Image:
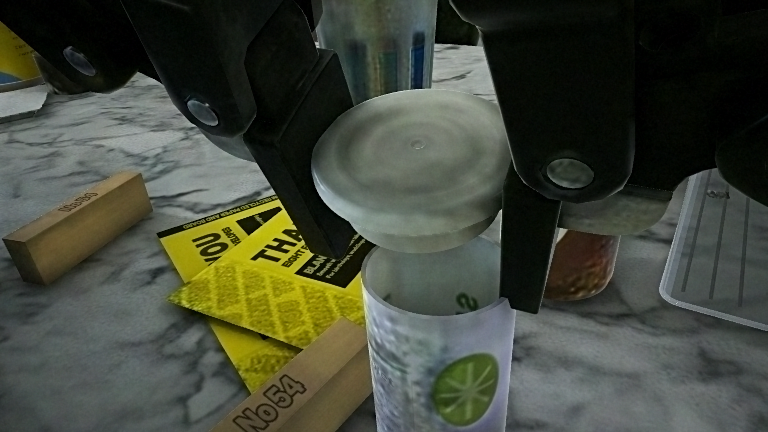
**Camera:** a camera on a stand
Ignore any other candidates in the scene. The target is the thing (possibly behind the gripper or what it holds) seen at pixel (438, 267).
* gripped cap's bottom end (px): [421, 194]
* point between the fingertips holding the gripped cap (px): [433, 243]
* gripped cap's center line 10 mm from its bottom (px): [418, 148]
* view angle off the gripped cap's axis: 48°
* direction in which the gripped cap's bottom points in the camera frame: [0.10, 0.71, 0.69]
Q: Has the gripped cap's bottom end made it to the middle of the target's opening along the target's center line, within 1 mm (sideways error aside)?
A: no
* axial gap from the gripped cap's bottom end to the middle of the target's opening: 1.6 cm
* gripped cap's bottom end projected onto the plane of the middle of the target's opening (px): [423, 268]
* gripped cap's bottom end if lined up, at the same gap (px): [438, 193]
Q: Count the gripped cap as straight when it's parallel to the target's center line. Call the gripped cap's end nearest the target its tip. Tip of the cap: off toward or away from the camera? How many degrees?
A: Away, 15°
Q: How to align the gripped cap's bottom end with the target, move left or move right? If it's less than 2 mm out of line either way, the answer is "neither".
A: right
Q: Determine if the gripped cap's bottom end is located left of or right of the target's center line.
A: left
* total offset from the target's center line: 0.3 cm
